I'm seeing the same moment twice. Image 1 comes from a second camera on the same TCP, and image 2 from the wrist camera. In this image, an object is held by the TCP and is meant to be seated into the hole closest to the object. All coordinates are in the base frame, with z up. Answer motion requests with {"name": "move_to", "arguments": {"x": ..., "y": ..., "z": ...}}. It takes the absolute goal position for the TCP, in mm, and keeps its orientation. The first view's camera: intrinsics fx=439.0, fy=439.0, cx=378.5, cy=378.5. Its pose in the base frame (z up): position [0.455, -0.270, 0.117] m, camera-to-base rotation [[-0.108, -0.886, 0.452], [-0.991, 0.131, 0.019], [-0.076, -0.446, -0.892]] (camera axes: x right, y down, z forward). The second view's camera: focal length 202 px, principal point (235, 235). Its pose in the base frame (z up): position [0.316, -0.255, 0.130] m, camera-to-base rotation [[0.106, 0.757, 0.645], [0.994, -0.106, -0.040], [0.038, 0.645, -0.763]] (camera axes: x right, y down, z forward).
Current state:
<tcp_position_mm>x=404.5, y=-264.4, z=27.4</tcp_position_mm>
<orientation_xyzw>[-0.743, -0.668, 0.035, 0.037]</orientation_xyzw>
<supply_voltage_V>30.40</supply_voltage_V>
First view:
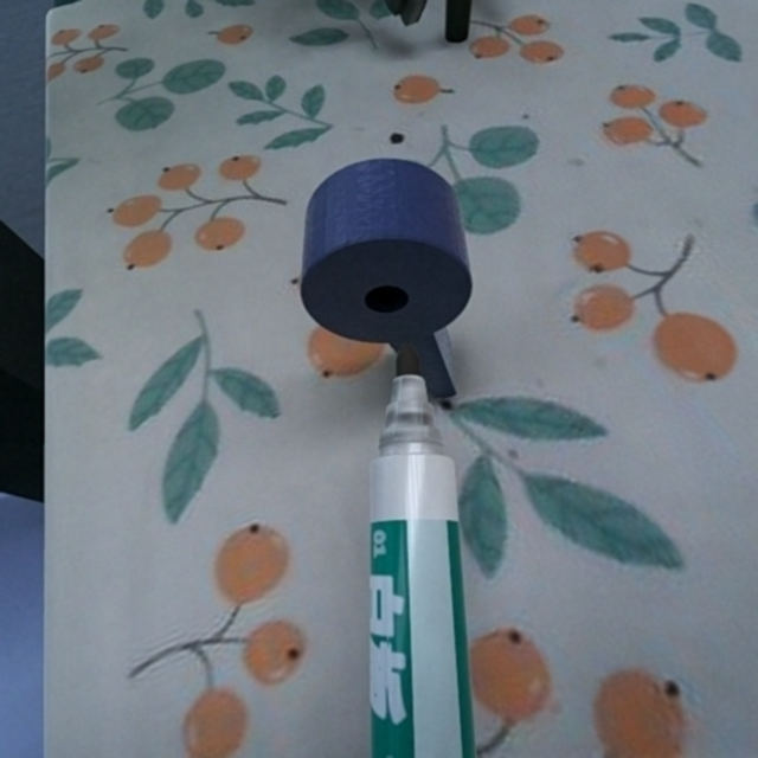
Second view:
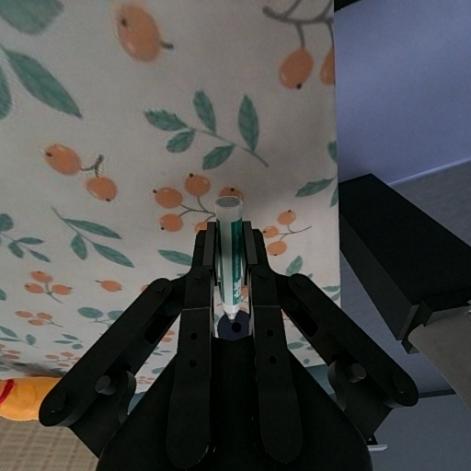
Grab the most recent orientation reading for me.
[-0.743, -0.668, 0.035, 0.037]
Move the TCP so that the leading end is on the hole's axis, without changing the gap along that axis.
{"name": "move_to", "arguments": {"x": 404.8, "y": -260.3, "z": 27.7}}
